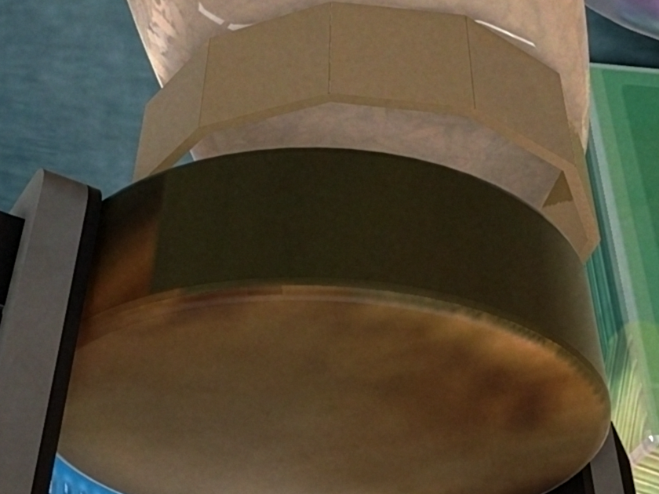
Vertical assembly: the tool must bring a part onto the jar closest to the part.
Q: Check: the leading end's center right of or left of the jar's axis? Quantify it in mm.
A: 5.2 mm left
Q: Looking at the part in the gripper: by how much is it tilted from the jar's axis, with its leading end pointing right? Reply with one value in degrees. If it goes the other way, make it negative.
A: -1
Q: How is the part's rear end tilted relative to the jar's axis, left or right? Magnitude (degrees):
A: 1 degree right
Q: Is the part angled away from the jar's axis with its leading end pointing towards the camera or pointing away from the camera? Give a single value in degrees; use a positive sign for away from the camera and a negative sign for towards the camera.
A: 0
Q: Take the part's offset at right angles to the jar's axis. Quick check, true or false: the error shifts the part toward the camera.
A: False
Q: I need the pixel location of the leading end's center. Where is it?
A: [313, 308]
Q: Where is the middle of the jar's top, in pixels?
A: [355, 250]
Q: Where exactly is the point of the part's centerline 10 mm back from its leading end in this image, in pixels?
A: [312, 381]
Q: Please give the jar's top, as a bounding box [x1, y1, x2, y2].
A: [128, 95, 597, 357]
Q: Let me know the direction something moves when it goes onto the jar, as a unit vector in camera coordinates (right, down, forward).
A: [0.07, -0.79, 0.61]
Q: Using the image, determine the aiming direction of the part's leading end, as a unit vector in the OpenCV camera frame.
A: [0.06, -0.79, 0.62]
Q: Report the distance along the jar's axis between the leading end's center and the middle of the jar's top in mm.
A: 7.0 mm
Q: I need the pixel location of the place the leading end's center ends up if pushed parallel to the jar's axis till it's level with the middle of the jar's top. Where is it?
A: [315, 261]
